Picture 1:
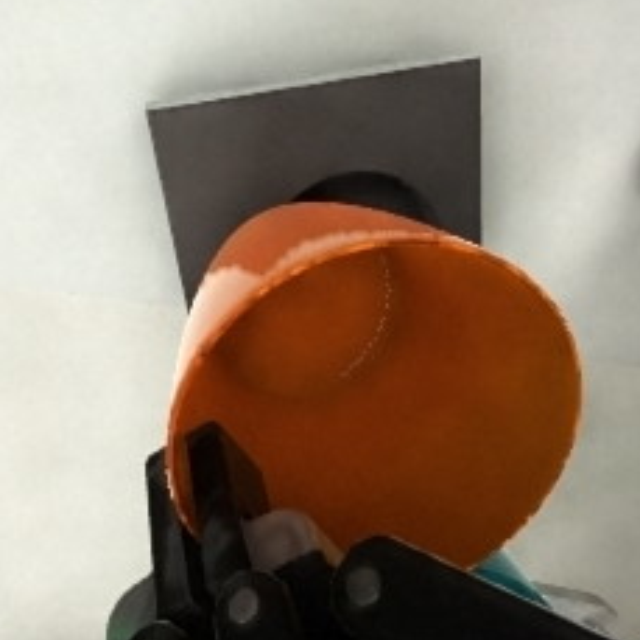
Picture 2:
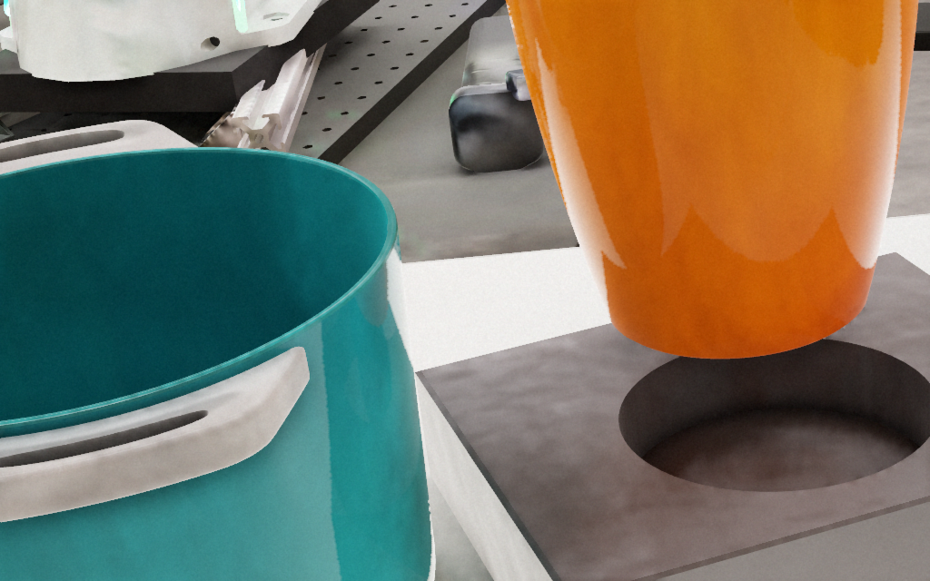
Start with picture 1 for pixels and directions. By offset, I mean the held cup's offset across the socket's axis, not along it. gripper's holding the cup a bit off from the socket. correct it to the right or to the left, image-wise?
to the right
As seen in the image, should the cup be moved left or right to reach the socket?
Right
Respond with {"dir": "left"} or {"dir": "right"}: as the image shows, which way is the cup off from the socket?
{"dir": "left"}
